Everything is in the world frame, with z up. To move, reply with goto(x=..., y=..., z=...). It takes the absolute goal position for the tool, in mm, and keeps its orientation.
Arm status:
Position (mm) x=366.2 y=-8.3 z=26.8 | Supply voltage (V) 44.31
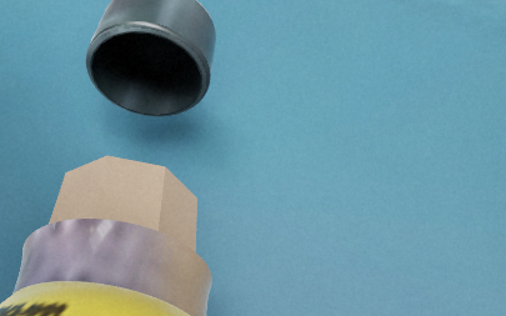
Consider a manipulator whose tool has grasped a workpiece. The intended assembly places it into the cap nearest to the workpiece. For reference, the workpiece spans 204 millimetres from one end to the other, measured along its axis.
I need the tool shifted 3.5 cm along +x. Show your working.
Now at x=366.2 y=-8.3 z=26.8
Move by x=35.0 y=0.0 z=0.0
x: 366.2 + 35.0 = 401.2
y: -8.3 + 0.0 = -8.3
z: 26.8 + 0.0 = 26.8
Answer: goto(x=401.2, y=-8.3, z=26.8)
